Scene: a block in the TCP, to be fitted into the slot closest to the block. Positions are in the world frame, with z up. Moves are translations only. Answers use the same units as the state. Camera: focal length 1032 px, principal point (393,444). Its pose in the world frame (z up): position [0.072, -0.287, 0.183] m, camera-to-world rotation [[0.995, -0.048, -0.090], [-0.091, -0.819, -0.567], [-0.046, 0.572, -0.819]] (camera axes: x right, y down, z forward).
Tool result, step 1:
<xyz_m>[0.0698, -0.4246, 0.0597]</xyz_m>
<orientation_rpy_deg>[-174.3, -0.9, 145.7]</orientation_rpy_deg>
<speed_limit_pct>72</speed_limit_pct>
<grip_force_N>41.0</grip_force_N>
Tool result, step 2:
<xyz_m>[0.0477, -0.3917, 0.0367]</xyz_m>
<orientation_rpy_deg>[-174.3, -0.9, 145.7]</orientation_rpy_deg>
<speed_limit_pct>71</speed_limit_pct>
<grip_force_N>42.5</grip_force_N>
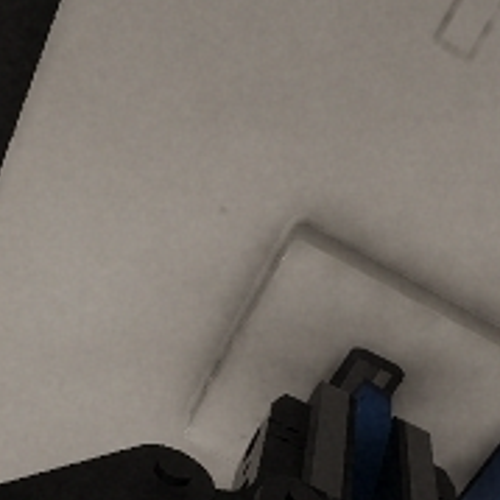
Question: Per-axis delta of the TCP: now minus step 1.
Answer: [-0.0221, 0.0329, -0.0230]
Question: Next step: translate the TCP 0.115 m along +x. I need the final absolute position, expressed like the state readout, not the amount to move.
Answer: [0.1627, -0.3917, 0.0367]
